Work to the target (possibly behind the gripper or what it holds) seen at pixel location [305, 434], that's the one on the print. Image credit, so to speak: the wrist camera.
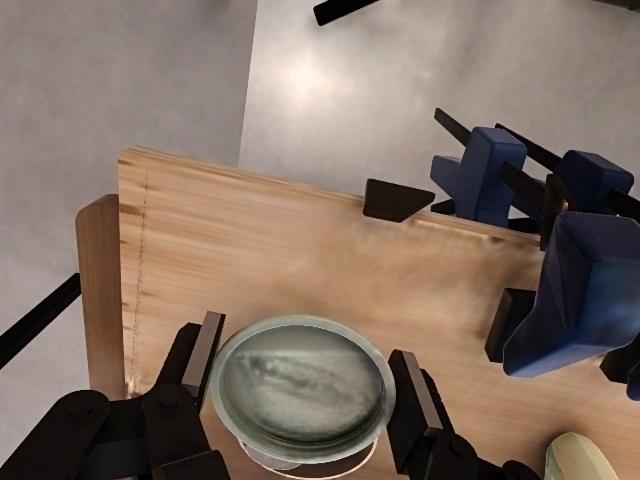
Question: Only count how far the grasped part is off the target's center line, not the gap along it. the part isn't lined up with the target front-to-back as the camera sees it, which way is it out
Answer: forward, toward the camera

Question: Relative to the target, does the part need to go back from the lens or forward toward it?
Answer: Back from the lens, 40.0 mm.

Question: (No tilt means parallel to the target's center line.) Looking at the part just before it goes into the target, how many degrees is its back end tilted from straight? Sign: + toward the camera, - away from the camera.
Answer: +4°

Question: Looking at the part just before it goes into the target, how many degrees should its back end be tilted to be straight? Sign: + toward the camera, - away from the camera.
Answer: -4°

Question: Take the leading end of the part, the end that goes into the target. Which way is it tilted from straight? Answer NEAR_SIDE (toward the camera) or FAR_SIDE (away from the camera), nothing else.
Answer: FAR_SIDE
